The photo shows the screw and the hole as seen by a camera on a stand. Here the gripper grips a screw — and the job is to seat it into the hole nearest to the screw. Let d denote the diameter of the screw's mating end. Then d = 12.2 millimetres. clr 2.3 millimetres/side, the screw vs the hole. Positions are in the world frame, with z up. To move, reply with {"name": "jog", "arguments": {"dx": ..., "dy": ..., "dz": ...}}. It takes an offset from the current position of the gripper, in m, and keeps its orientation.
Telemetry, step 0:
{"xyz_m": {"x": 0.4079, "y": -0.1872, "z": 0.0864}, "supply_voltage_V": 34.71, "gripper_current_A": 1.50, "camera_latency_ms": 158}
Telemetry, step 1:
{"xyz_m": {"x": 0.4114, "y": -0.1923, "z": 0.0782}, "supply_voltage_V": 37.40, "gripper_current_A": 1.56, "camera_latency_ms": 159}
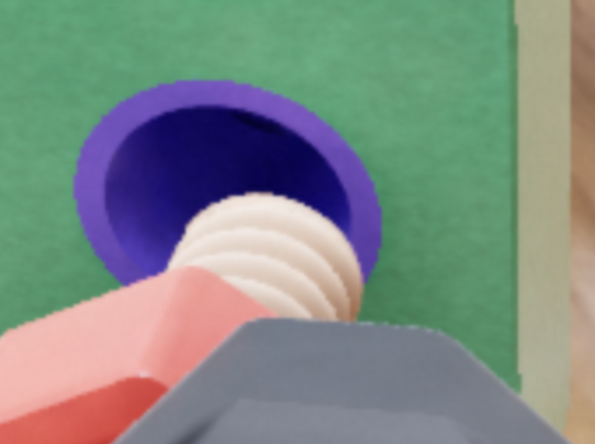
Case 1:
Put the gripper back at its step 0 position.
{"name": "jog", "arguments": {"dx": -0.0035, "dy": 0.0051, "dz": 0.0082}}
